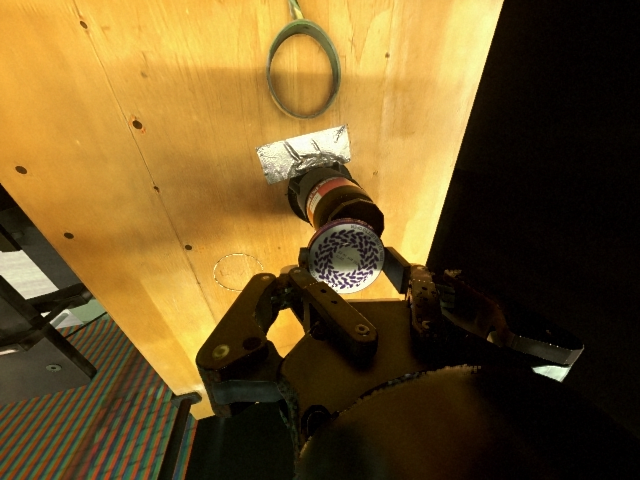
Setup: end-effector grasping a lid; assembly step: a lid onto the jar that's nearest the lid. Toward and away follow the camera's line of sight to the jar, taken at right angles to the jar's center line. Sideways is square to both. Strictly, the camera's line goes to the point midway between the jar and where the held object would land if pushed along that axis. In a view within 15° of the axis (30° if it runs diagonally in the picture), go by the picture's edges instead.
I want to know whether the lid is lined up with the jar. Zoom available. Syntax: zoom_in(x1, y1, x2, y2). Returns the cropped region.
zoom_in(240, 120, 430, 310)
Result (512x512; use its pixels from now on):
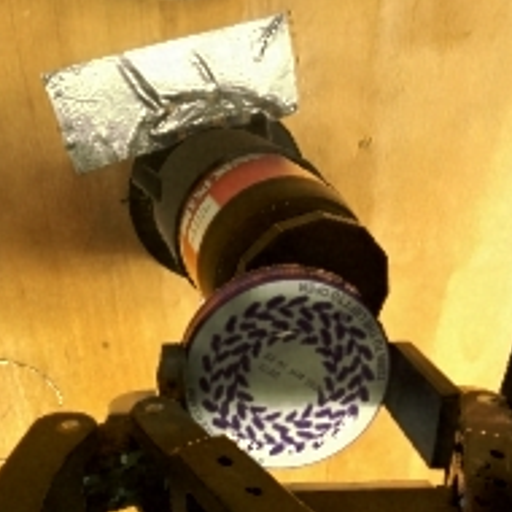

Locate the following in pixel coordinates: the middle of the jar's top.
[314, 298]

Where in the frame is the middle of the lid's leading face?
[281, 367]

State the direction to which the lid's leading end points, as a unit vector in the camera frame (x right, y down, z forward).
[-0.07, -0.33, 0.94]

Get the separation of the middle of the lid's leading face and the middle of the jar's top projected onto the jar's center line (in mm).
25.6

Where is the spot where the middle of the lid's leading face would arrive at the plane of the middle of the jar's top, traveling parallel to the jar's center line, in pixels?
[257, 328]

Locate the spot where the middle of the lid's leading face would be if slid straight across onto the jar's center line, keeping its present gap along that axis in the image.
[345, 334]

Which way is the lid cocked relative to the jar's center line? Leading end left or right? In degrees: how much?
2° right

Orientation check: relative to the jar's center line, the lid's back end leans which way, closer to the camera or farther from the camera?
closer
